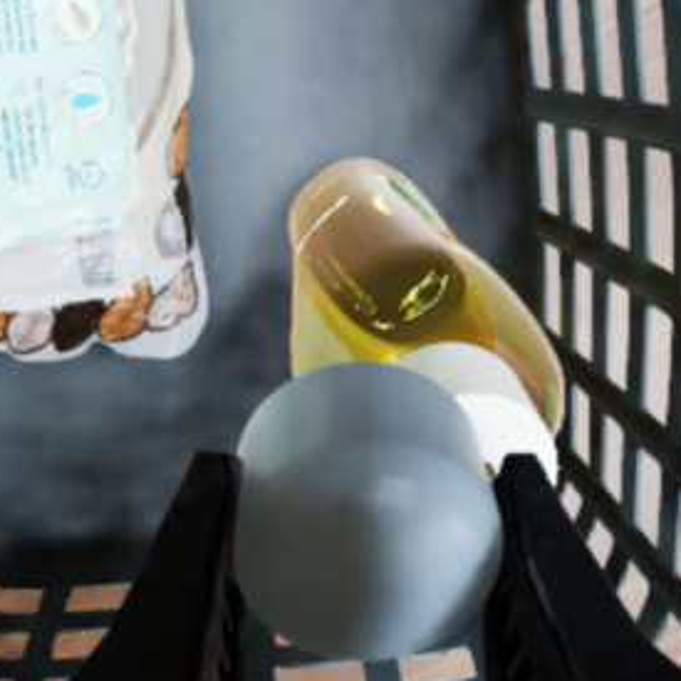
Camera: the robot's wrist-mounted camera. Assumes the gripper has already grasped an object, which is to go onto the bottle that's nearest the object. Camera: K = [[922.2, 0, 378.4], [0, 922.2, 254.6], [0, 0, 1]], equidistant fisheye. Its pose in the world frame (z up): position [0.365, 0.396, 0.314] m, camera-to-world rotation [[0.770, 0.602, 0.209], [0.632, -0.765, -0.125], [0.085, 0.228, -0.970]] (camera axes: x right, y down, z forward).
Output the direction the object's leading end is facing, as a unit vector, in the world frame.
[-0.07, 0.09, -0.99]
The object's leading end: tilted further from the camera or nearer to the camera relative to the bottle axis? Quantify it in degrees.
6° nearer
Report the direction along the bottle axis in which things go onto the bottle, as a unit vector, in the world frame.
[0.00, 0.00, -1.00]
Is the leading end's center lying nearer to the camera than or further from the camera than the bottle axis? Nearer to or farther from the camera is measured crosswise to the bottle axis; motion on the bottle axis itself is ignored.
Nearer
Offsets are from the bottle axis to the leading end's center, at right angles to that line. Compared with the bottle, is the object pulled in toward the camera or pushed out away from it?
Pulled in
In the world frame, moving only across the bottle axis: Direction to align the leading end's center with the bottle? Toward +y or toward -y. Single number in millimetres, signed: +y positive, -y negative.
6.0
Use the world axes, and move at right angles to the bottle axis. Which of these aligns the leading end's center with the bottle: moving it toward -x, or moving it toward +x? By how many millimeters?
17.3 mm +x
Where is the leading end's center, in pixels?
(358, 469)
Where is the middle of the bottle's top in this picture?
(470, 480)
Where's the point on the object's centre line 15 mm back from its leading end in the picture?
(366, 534)
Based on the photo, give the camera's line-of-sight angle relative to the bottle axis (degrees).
29
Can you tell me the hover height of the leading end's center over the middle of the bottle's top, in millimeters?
7.0
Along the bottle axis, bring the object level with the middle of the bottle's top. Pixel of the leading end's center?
(355, 448)
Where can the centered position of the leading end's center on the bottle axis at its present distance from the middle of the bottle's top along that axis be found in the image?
(478, 502)
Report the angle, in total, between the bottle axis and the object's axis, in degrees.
7
